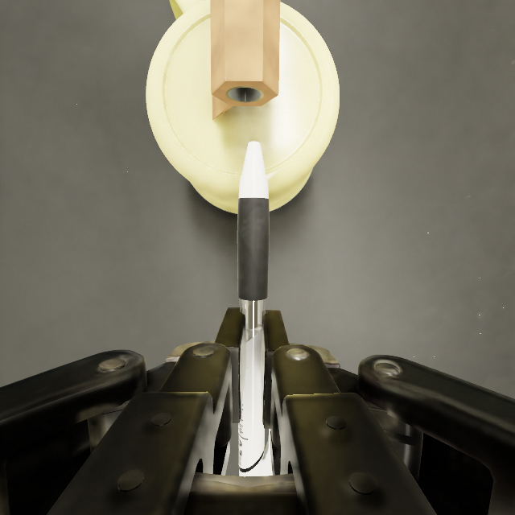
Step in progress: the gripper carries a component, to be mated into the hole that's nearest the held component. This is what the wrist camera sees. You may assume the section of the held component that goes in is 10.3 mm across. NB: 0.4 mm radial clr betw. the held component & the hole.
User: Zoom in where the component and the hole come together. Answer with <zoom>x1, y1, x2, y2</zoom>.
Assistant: <zoom>160, 30, 370, 240</zoom>
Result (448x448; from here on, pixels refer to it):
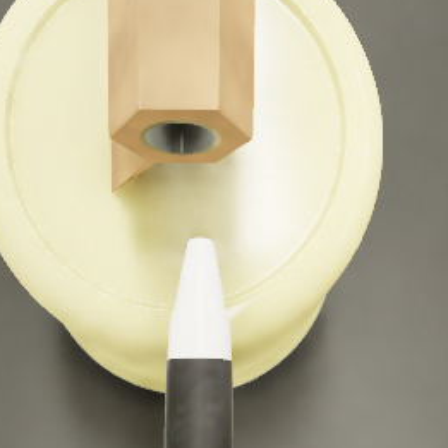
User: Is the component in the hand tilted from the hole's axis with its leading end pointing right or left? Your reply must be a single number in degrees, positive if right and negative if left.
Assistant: 0
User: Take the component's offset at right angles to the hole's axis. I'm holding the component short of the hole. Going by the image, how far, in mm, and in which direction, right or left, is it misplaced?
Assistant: 3.2 mm, right
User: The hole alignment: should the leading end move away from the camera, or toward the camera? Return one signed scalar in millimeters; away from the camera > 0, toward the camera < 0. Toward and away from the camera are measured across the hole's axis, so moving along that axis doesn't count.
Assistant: 3.3
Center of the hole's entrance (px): [180, 138]
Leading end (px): [200, 240]
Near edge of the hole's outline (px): [180, 123]
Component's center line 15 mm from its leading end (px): [199, 337]
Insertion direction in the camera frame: [0.01, -0.99, -0.11]
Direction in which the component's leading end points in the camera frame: [0.01, -0.99, -0.12]
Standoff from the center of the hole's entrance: 16.6 mm
